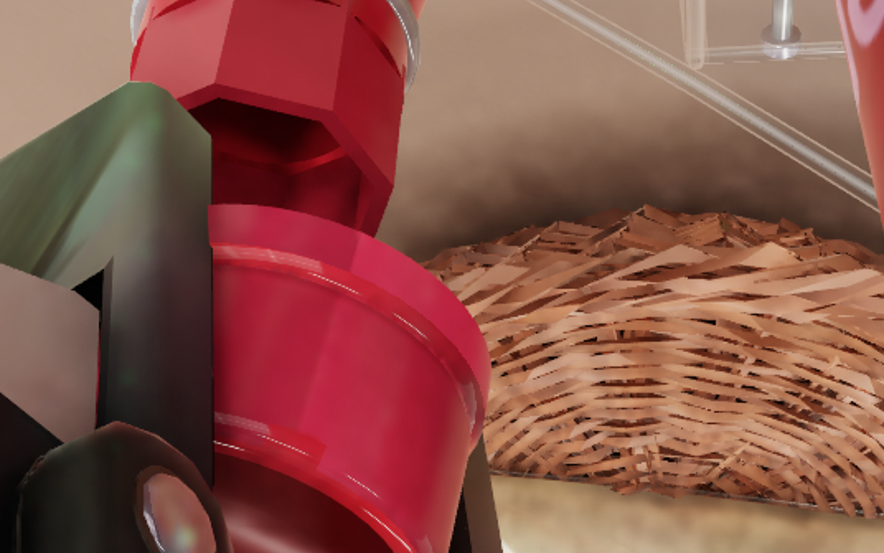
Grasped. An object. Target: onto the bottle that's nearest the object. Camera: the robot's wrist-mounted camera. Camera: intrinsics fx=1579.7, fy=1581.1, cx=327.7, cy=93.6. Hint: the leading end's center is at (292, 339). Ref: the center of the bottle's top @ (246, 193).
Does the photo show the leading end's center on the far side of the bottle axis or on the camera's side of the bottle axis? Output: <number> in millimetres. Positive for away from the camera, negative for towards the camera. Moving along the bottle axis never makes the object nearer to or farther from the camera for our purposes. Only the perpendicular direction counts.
-3.3

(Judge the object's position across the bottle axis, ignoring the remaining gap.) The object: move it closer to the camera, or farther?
Farther

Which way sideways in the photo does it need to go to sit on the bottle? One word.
left

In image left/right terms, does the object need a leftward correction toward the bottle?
Yes

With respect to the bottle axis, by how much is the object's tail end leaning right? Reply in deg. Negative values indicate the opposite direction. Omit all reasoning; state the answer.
-8

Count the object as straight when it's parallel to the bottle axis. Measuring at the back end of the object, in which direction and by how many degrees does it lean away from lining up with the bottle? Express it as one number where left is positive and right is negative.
+8°

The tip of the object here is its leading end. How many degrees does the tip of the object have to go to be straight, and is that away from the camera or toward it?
4°, away from the camera

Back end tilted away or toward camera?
away

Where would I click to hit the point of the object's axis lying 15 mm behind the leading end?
(233, 520)

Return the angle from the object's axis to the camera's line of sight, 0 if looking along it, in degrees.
56°

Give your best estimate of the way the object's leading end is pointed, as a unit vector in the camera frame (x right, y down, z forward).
[0.25, -0.70, 0.68]

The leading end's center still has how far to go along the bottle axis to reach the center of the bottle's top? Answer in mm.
16.4 mm

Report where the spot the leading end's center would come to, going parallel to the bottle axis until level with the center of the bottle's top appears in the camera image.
(317, 177)
